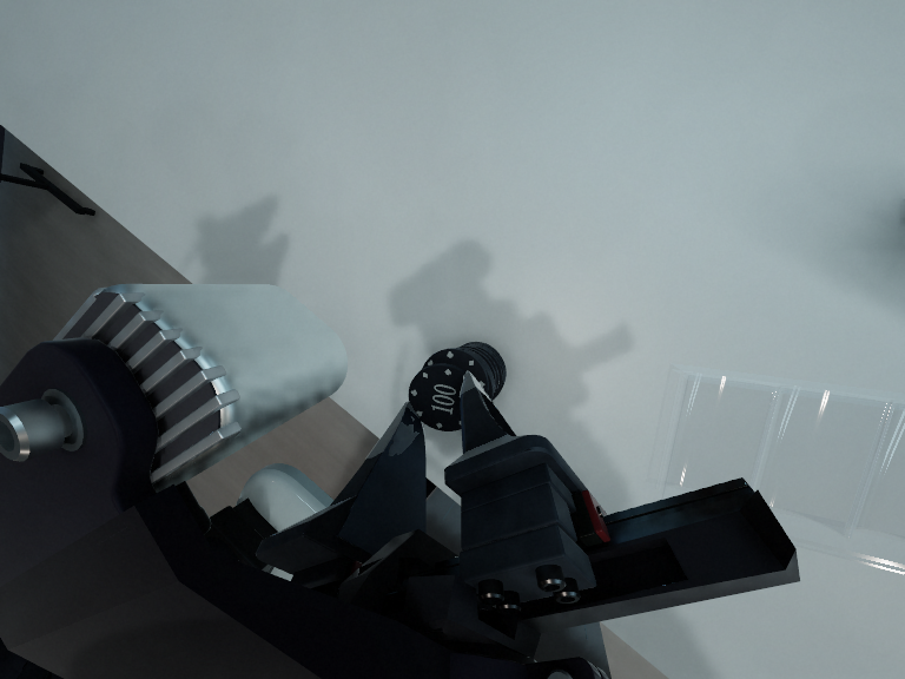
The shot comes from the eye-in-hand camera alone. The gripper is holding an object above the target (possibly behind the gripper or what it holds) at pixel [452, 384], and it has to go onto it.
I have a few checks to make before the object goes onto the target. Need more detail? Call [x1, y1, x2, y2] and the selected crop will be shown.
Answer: [400, 300, 550, 450]
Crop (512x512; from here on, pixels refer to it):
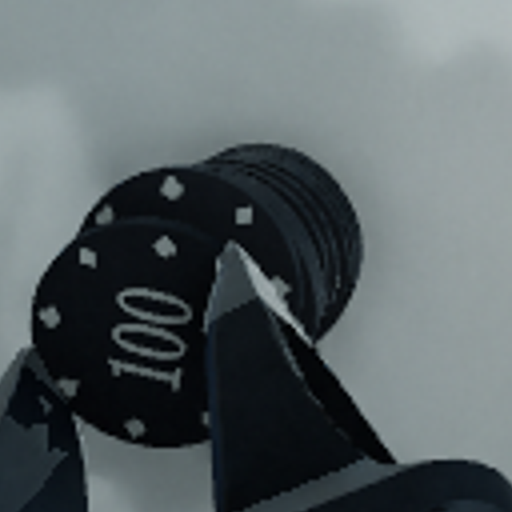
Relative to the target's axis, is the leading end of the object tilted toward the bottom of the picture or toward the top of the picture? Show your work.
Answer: Leading end at (153, 331)
10 mm back along its center line: (139, 363)
If it were straight, that would be at (130, 352)
The difference has a component of 11.1 px toward the bottom of the picture
At about 6.52 px/mm, that's 11.1 / 6.52 = 1.7 mm
Its rear end leans asin(1.7 / 10) = 10° that way, so its leading end points toward the top of the picture
Final answer: up
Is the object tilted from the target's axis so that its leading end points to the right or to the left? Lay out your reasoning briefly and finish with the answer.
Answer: Leading end at (153, 331)
10 mm back along its center line: (139, 363)
If it were straight, that would be at (130, 352)
The difference has a component of 8.0 px to the right
At about 6.4 px/mm, that's 8.0 / 6.4 = 1.2 mm
Its rear end leans asin(1.2 / 10) = 7° that way, so its leading end points to the left
Final answer: left
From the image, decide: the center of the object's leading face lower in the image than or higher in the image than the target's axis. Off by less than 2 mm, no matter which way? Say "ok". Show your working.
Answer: Leading end at (153, 331), target at (180, 287)
Gap along the axis ≈ 4.9 mm
Pushed straight on, it lands at (164, 321)
Its miss has a component of 35.6 px toward the bottom of the picture
Scale that way ≈ 6.05 px/mm
Offset = 35.6 / 6.05 = 5.9 mm
Final answer: lower
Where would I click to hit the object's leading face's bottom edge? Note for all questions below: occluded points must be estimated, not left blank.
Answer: (158, 437)
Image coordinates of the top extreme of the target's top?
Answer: (180, 167)
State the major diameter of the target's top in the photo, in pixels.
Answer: 244 px
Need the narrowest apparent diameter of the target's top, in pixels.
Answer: 220 px
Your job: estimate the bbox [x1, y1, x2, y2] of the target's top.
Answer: [68, 168, 298, 403]
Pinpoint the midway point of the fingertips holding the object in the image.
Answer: (149, 323)
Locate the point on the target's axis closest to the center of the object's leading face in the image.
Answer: (170, 296)
